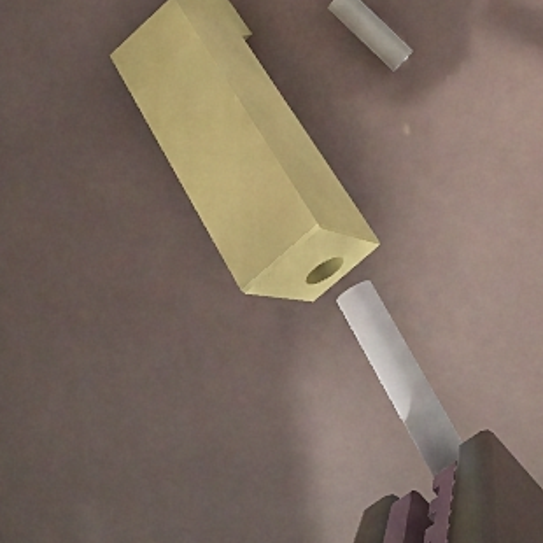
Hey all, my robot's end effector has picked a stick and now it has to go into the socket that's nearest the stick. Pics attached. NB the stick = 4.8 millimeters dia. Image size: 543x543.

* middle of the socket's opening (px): (324, 270)
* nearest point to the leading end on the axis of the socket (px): (348, 308)
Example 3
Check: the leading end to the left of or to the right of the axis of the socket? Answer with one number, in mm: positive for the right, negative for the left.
1.7
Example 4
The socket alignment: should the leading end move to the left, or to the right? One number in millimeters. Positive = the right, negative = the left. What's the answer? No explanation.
-1.7
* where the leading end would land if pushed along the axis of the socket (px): (329, 252)
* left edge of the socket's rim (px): (306, 283)
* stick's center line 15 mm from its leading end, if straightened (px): (419, 395)
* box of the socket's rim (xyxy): [305, 256, 343, 284]
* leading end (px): (353, 291)
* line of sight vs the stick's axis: 77°
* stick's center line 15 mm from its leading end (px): (414, 400)
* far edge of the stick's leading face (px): (355, 294)
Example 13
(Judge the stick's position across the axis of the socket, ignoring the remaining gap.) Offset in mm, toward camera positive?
4.6 mm
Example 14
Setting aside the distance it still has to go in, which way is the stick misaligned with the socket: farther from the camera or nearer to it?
Nearer
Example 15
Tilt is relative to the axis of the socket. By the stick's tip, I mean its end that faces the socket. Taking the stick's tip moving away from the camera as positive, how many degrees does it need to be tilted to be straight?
6°
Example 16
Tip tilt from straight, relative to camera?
6° toward the camera.
